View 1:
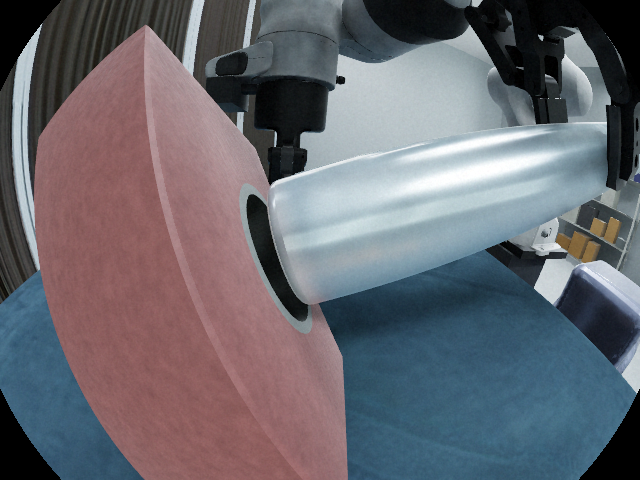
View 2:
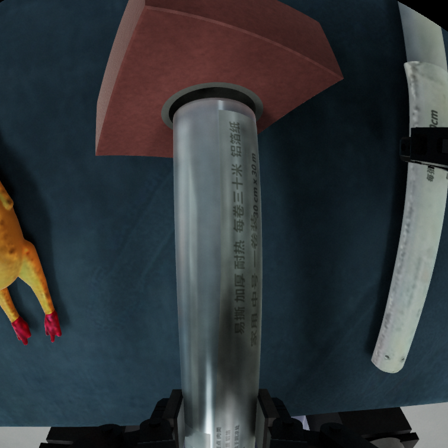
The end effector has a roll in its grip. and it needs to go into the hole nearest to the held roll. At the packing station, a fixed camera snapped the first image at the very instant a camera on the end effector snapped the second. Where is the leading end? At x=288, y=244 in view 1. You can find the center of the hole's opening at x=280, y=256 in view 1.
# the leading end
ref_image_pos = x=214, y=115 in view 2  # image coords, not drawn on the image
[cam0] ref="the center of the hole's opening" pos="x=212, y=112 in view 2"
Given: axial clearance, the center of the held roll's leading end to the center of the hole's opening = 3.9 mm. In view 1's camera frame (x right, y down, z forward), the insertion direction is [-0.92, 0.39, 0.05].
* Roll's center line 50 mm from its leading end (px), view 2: x=217, y=208
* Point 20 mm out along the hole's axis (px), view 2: x=216, y=143
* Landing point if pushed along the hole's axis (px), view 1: x=276, y=249
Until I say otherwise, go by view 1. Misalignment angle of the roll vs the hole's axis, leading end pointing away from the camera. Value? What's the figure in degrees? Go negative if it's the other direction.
1
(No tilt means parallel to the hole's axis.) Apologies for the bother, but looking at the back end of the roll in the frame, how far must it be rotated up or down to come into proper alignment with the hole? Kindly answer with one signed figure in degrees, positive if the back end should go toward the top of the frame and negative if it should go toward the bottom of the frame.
+7°
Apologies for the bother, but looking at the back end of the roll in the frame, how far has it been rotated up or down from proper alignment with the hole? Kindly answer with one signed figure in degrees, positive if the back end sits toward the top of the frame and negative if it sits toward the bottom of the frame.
-7°
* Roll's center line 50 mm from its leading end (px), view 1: x=440, y=200
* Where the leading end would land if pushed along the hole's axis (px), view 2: x=213, y=109
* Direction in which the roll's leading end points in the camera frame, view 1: [-0.96, 0.28, 0.06]
